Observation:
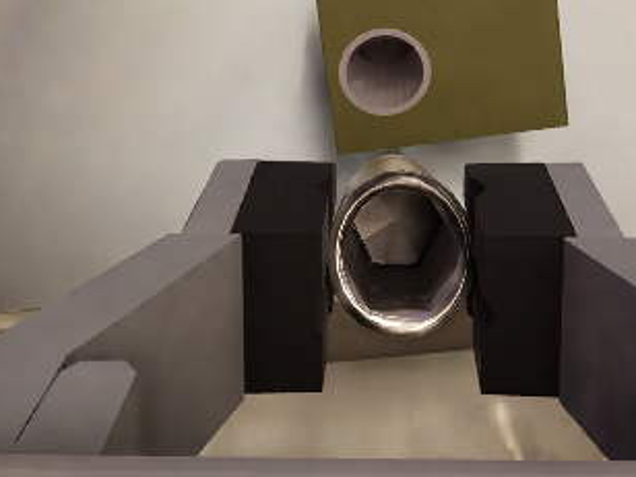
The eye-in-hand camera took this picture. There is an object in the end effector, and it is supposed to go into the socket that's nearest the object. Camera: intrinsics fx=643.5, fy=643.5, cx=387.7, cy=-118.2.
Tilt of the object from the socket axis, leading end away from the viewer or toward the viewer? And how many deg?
28° away
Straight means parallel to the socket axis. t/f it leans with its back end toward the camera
true
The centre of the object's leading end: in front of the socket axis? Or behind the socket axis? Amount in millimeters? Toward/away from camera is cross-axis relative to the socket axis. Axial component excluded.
8 mm behind
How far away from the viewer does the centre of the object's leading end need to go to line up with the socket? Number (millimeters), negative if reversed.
-8
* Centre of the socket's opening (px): x=384, y=72
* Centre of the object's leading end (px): x=391, y=204
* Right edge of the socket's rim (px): x=423, y=70
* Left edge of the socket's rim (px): x=345, y=74
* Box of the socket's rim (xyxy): [345, 35, 423, 108]
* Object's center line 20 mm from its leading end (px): x=394, y=218
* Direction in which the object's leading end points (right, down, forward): [-0.02, 0.36, 0.93]
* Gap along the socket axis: 41 mm
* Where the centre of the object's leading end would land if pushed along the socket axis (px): x=386, y=102
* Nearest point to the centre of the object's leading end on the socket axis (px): x=389, y=164
